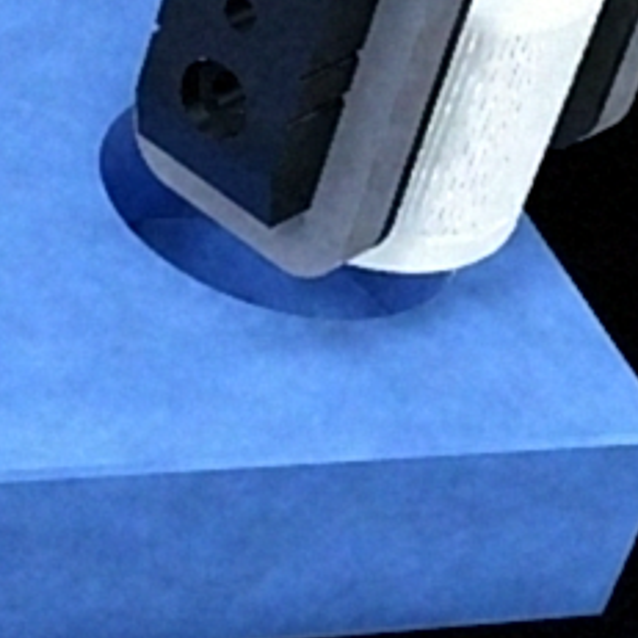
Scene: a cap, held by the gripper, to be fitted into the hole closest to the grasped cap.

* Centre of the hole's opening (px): [281, 198]
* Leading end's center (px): [352, 163]
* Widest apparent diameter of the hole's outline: 377 px
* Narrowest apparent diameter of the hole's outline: 210 px
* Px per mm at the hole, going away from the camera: 6.5
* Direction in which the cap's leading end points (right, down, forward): [-0.27, 0.79, 0.55]
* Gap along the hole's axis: 8 mm
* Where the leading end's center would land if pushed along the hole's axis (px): [324, 238]
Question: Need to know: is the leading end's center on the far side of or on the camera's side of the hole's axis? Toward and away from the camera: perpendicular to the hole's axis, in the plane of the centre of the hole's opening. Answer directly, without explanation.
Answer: Camera's side
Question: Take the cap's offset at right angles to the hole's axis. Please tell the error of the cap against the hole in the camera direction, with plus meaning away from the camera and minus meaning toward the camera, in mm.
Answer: -4 mm
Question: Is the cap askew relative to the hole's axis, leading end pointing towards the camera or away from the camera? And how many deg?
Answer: 0°
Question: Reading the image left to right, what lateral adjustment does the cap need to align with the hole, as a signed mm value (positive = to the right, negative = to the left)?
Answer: -5 mm
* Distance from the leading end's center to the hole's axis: 6 mm
